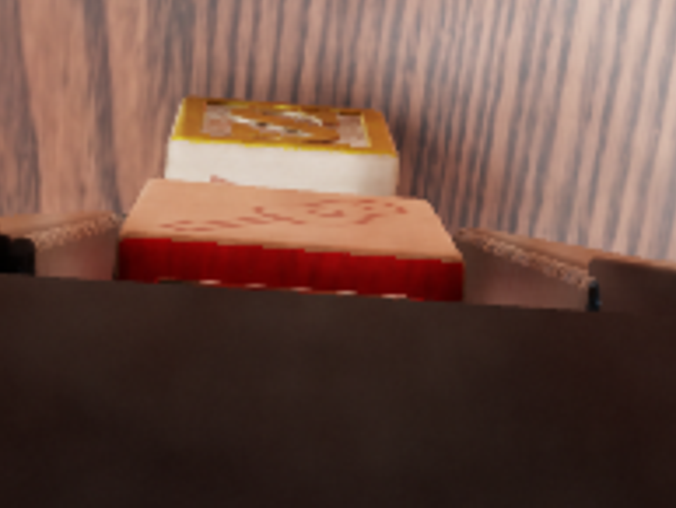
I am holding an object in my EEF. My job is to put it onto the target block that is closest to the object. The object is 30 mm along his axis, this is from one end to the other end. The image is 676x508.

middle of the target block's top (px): (277, 258)
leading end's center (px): (279, 325)
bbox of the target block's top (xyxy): [157, 137, 402, 371]
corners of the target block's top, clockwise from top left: (166, 137), (402, 154), (380, 371), (157, 358)
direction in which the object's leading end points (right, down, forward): [-0.06, -0.24, 0.97]
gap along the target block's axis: 35.9 mm
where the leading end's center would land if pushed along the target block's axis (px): (278, 231)
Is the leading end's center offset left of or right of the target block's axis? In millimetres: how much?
right, 0.2 mm
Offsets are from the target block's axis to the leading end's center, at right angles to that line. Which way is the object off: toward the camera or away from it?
Toward the camera, 3.7 mm.
